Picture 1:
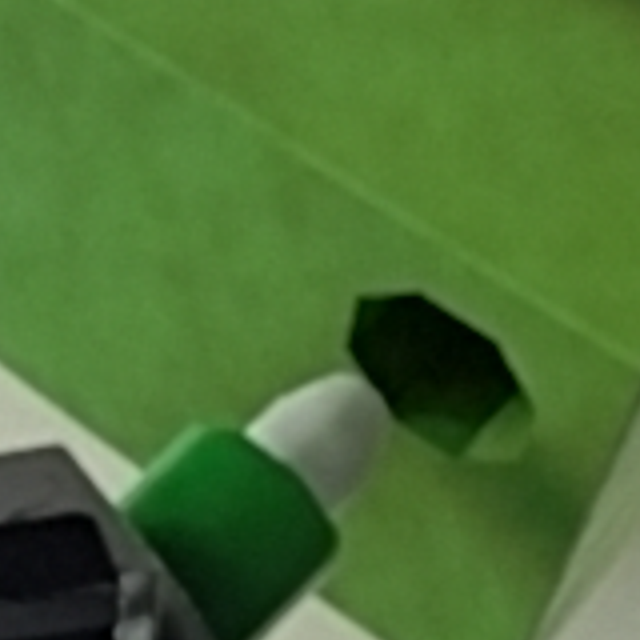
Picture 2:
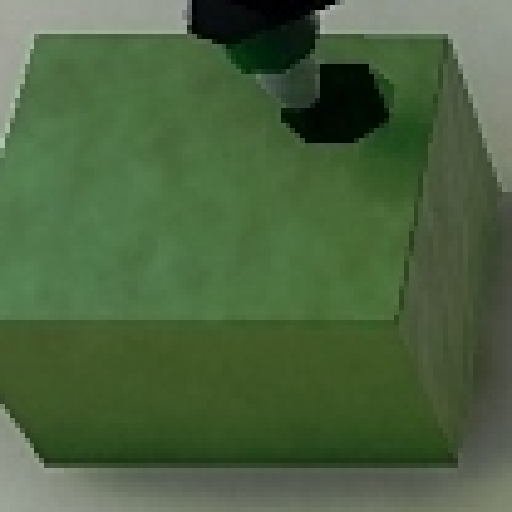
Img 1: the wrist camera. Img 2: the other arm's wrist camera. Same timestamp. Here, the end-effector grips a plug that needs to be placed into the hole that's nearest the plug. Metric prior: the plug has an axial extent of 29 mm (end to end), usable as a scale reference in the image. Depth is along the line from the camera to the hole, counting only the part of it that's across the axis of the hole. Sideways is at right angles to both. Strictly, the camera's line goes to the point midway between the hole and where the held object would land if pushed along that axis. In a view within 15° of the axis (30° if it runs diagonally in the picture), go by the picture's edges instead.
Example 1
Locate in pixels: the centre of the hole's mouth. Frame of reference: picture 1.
[438, 379]
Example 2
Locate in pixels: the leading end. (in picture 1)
[362, 401]
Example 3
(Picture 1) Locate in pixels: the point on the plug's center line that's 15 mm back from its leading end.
[197, 564]
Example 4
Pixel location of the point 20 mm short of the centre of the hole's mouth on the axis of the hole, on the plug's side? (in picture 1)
[229, 607]
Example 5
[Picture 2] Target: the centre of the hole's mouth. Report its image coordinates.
[338, 102]
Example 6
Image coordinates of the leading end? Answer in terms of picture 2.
[301, 97]
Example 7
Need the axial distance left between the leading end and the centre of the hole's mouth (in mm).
3.0 mm
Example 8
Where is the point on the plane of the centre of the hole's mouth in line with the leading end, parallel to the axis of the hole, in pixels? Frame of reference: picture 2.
[309, 115]
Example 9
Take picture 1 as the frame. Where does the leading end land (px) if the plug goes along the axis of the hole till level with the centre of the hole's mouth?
[390, 371]
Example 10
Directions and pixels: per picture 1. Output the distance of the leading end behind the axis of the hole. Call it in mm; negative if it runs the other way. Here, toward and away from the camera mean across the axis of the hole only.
+2.9
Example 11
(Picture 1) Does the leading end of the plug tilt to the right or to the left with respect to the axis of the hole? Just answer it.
Right
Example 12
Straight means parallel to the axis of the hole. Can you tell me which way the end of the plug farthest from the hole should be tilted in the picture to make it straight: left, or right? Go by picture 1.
Right
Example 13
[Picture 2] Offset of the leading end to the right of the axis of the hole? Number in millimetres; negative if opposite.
-3.8
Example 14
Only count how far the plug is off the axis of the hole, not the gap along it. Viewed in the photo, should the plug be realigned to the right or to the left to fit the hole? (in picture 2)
Right
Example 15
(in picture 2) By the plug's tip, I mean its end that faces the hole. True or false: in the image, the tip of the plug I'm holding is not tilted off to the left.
True
